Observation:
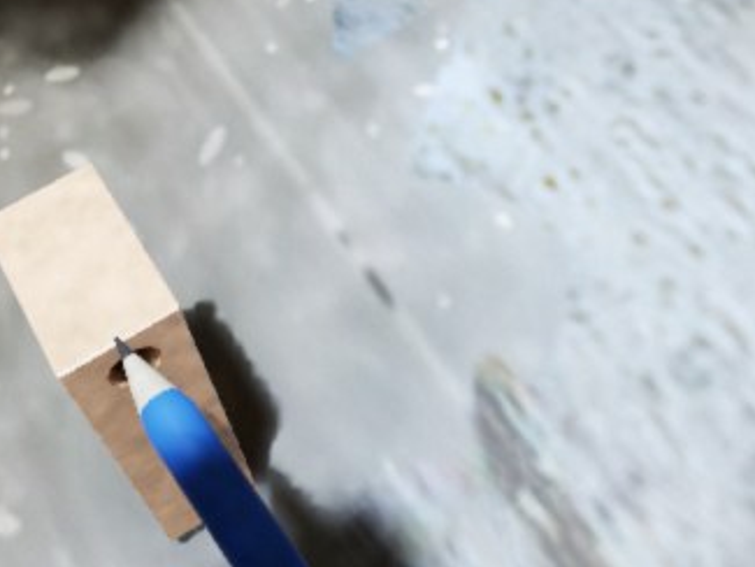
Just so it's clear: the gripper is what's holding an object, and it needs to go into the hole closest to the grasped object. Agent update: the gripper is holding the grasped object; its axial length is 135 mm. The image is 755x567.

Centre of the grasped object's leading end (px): (115, 338)
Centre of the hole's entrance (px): (135, 367)
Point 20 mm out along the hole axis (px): (199, 481)
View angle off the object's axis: 60°
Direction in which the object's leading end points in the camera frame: [-0.57, -0.63, 0.53]
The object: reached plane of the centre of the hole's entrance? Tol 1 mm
Yes
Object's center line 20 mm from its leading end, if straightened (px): (181, 456)
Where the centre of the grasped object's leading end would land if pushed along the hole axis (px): (115, 337)
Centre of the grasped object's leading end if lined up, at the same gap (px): (135, 367)
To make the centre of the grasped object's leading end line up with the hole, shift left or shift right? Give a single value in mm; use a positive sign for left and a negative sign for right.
-0.4
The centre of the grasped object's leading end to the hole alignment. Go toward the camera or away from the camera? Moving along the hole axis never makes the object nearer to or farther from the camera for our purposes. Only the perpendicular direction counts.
Away
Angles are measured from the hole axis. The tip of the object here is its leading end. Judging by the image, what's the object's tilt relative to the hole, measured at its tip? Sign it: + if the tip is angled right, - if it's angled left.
-4°
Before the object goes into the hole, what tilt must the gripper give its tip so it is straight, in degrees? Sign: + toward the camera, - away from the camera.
-2°
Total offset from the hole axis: 9.7 mm
